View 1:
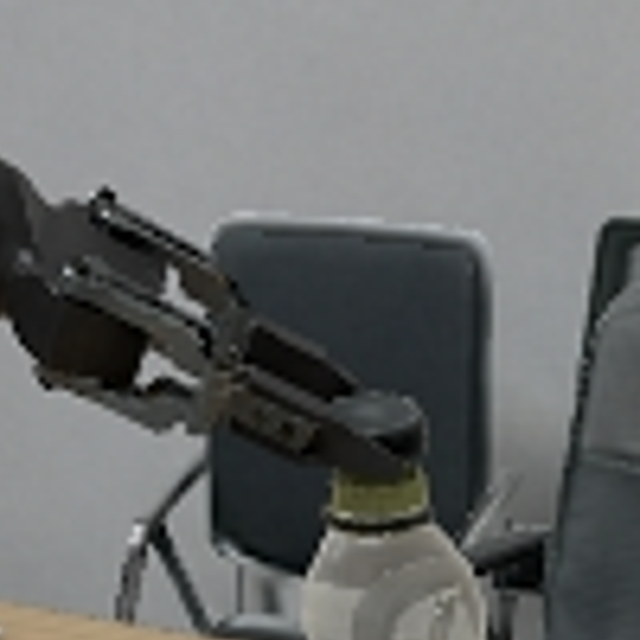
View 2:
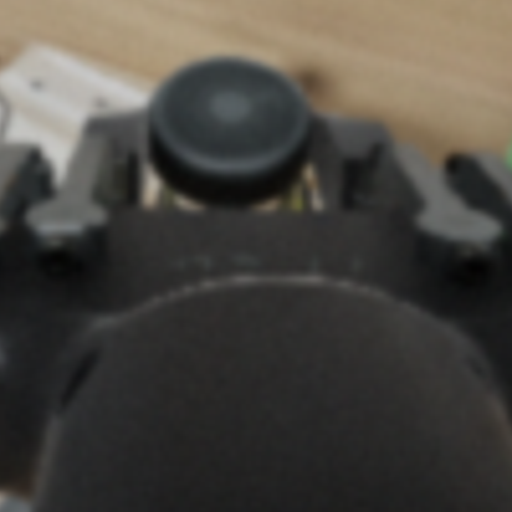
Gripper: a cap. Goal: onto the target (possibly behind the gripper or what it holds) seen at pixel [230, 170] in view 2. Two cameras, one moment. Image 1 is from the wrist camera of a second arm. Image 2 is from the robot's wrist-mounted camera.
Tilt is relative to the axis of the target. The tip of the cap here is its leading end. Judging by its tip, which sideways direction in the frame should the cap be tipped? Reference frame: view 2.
Right
